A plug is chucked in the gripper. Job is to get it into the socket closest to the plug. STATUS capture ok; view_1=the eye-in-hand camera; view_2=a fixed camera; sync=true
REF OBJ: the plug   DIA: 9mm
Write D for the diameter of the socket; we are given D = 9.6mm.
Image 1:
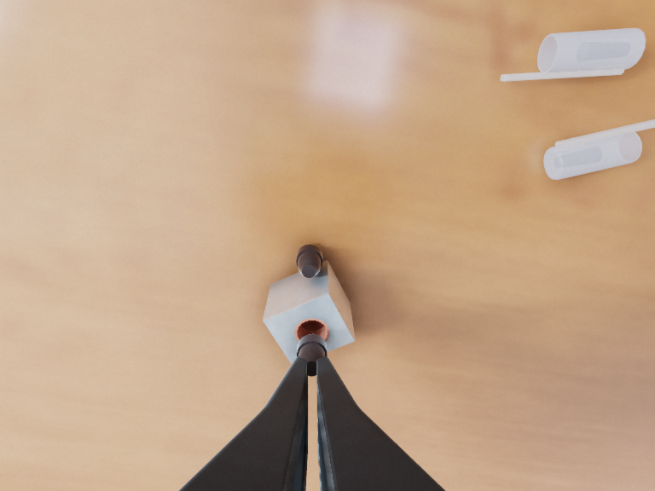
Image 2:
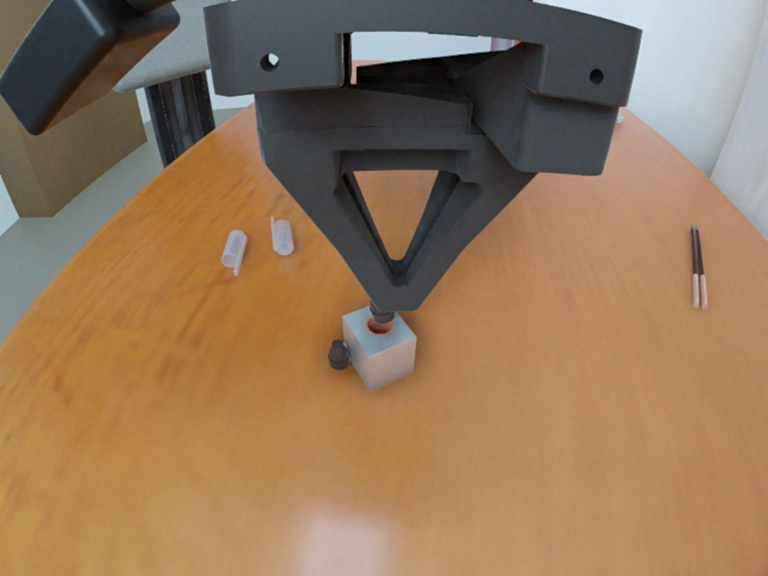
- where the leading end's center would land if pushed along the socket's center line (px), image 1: [312, 337]
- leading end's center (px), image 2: [384, 317]
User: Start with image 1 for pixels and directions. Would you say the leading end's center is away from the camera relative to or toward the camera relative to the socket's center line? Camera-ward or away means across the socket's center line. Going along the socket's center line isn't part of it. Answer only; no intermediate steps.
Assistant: away
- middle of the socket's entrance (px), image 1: [312, 333]
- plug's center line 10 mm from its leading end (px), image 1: [311, 363]
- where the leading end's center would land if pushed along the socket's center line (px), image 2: [384, 324]
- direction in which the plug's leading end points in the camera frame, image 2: [0.16, 0.73, 0.67]
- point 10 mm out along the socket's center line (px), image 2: [379, 306]
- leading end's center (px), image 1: [312, 345]
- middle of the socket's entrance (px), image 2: [379, 324]
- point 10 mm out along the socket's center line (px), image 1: [311, 353]
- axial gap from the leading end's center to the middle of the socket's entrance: 4 mm
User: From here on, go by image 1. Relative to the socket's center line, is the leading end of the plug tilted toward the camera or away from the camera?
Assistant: away
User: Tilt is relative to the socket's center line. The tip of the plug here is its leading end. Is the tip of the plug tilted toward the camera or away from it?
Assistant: away
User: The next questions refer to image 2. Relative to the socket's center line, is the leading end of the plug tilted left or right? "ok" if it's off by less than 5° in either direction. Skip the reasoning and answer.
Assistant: right
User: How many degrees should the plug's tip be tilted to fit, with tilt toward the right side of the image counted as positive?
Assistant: -9°
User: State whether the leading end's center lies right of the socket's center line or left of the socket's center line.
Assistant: right
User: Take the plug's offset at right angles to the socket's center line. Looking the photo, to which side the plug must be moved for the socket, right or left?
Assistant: Left
